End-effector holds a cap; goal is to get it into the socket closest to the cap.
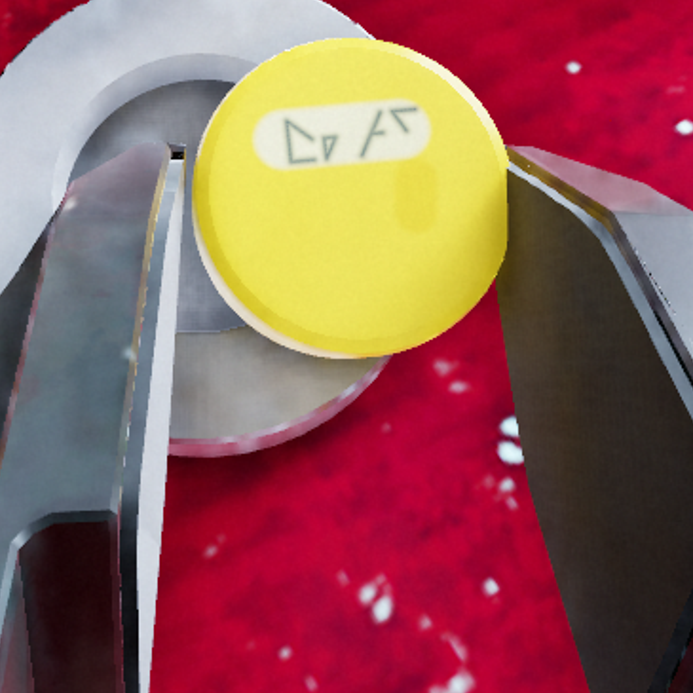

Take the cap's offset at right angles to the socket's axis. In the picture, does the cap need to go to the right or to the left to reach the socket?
It needs to go to the left.

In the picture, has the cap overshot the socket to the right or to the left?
It has overshot to the right.

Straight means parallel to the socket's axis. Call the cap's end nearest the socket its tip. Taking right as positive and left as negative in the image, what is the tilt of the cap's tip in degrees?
-3°

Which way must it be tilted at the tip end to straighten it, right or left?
right

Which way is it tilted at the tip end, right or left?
left

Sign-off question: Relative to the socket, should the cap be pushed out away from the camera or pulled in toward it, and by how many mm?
Out away from the camera, 3 mm

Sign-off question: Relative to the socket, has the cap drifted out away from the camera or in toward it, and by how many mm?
In toward the camera, 3 mm

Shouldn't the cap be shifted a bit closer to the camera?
No

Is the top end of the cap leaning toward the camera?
Yes

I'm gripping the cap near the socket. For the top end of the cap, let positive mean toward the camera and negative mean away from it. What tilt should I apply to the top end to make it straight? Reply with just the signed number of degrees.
-10
